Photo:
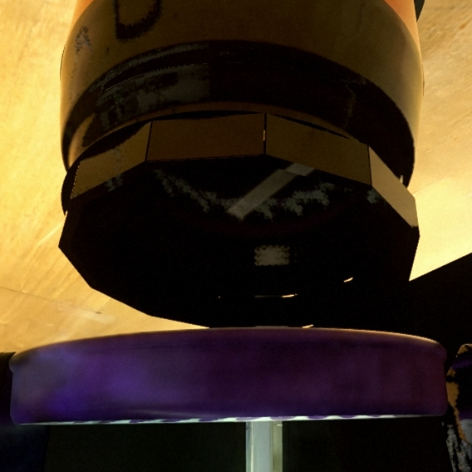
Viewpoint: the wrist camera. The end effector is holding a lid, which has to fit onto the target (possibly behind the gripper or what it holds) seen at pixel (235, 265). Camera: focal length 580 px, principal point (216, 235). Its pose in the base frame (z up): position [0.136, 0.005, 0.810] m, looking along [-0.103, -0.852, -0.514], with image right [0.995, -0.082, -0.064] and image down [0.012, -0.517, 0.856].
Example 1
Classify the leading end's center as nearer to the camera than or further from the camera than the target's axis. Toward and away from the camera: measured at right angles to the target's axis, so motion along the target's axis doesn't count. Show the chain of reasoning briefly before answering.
Leading end at (227, 360), target at (235, 265)
Gap along the axis ≈ 15.9 mm
Pushed straight on, it lands at (231, 273)
Its miss has a component of 7.7 px further from the camera
Scale that way ≈ 2.67 px/mm
Offset = 7.7 / 2.67 = 2.9 mm
Final answer: further
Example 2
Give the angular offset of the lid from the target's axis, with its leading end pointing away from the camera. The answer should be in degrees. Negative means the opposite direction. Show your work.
If it were straight, the lid would be seen about 71° from end-on
It's seen about 84° from end-on
Its rear end leans 84 - 71 = 13° further from the camera, so its leading end points nearer to the camera
Final answer: -13
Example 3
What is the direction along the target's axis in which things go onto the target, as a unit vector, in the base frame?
[0.00, 0.00, -1.00]
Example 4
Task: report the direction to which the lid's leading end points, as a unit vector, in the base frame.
[-0.06, 0.23, -0.97]
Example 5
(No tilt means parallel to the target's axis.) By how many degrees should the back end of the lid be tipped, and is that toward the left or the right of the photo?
5°, toward the left.
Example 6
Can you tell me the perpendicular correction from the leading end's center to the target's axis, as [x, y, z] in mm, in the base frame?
[0.9, 2.8, 0.0]
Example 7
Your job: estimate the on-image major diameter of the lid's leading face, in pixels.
436 px
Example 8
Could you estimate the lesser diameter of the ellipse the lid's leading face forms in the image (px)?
49 px
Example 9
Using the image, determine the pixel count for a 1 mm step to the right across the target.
5.8
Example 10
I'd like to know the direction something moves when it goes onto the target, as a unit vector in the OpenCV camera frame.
[0.06, -0.86, 0.51]
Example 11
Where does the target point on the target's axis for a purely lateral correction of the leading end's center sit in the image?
(231, 354)
